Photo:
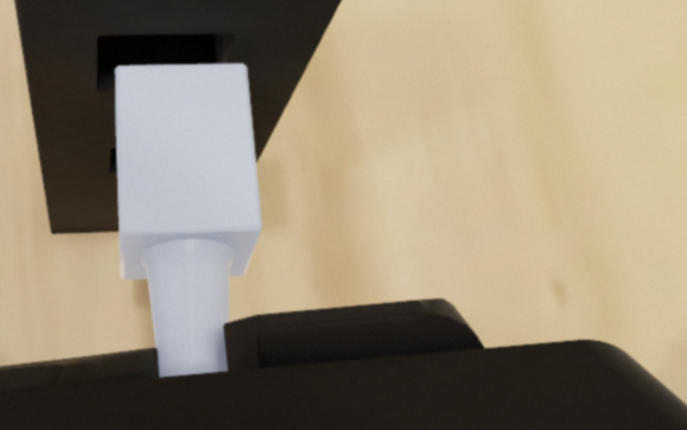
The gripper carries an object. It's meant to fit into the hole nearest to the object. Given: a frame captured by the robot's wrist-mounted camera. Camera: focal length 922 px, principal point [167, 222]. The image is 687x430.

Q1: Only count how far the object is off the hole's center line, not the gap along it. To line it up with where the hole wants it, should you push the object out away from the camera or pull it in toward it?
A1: Pull in

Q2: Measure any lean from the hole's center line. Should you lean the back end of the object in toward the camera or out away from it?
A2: away

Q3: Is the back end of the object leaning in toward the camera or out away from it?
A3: toward

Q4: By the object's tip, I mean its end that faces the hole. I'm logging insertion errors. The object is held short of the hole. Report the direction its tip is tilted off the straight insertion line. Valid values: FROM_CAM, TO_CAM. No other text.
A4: FROM_CAM

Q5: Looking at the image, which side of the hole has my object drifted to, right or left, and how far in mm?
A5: Right, 3 mm

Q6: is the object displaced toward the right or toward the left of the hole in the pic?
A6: toward the right

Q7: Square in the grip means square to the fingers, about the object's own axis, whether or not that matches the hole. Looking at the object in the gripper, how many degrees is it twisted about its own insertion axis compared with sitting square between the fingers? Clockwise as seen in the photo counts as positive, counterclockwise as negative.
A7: 8°

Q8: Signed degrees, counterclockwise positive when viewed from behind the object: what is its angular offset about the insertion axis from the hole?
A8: +2

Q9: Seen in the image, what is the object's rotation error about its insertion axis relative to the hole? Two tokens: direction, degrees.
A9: anticlockwise 2
